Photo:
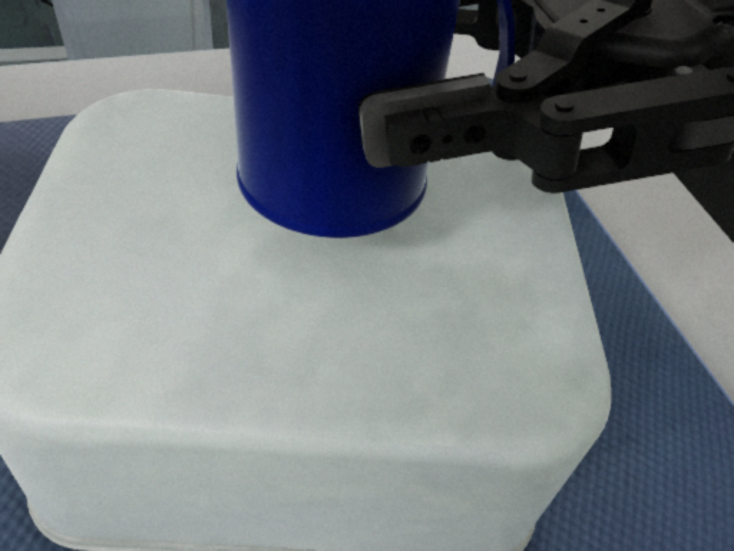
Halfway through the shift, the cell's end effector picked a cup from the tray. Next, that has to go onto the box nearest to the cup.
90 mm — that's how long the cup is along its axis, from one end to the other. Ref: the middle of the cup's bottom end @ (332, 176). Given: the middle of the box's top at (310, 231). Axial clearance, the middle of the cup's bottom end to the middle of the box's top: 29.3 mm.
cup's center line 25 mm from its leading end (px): (336, 120)
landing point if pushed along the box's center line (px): (327, 228)
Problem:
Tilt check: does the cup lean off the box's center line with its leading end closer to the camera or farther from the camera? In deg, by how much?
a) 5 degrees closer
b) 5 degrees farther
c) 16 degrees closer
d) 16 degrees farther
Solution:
a
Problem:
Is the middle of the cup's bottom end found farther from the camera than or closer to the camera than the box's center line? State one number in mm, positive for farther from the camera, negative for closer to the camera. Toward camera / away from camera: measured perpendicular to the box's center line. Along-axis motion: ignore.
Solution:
2.6
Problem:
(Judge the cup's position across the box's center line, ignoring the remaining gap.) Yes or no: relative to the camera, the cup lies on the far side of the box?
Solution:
Yes
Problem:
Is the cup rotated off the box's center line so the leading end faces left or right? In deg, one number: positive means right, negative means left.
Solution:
1
